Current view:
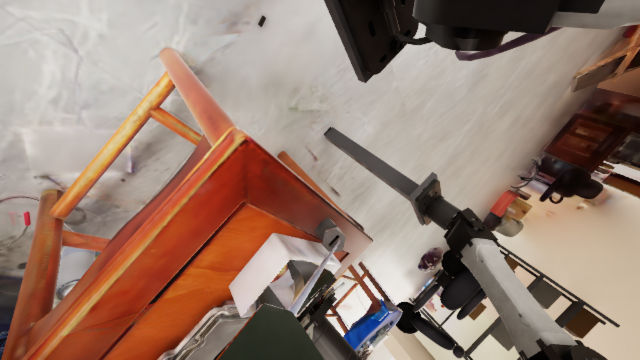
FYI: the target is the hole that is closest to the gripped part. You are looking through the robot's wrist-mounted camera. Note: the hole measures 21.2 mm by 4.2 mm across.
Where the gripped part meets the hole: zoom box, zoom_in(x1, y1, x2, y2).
zoom_in(300, 200, 400, 300)
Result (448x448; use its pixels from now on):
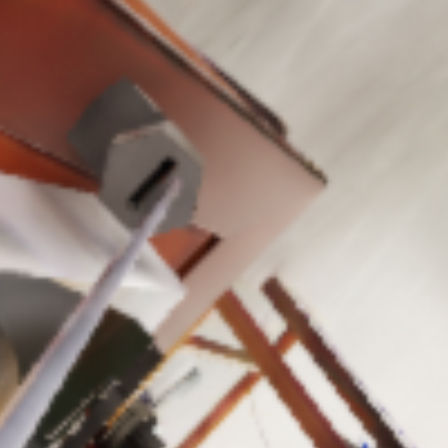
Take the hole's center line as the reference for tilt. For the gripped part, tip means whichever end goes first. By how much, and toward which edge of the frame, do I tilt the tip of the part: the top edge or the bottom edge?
2° toward the top edge
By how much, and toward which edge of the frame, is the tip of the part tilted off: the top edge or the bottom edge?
2° toward the bottom edge
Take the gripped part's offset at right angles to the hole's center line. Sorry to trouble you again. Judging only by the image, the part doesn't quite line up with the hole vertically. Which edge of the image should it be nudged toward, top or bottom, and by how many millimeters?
Top, 5.9 mm
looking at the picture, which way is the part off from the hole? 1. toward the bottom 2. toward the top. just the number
1
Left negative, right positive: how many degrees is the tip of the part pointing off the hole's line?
3°
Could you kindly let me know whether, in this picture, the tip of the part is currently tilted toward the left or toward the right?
The tip is tilted toward the right.
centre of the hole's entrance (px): (150, 185)
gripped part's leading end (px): (158, 205)
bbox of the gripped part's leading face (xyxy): [137, 178, 179, 232]
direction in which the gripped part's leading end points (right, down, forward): [0.15, 0.14, 0.98]
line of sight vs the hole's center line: 9°
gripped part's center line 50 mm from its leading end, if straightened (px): (150, 237)
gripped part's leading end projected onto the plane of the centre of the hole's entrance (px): (159, 204)
